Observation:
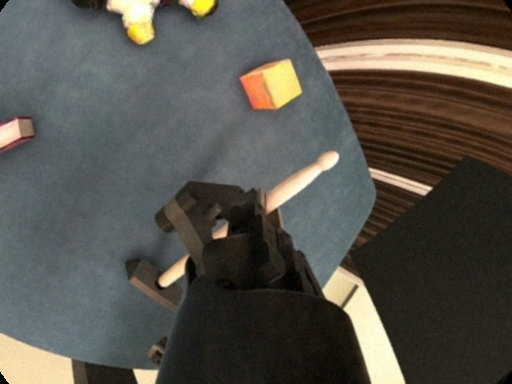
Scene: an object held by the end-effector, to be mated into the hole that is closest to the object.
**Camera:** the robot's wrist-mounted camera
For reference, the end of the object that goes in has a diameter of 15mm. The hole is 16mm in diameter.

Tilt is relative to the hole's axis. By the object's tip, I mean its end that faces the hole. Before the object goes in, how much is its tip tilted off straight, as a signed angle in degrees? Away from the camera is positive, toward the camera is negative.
+2°
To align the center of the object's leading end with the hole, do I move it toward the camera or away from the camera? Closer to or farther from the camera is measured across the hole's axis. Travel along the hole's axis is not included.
toward
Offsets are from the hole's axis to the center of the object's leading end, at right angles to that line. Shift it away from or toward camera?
Toward
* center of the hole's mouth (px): (160, 284)
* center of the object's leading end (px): (162, 282)
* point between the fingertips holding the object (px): (261, 208)
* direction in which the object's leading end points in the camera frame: [-0.75, 0.60, 0.29]
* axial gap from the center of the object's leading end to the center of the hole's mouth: 0.9 mm
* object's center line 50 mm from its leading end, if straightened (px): (186, 266)
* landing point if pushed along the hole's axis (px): (162, 282)
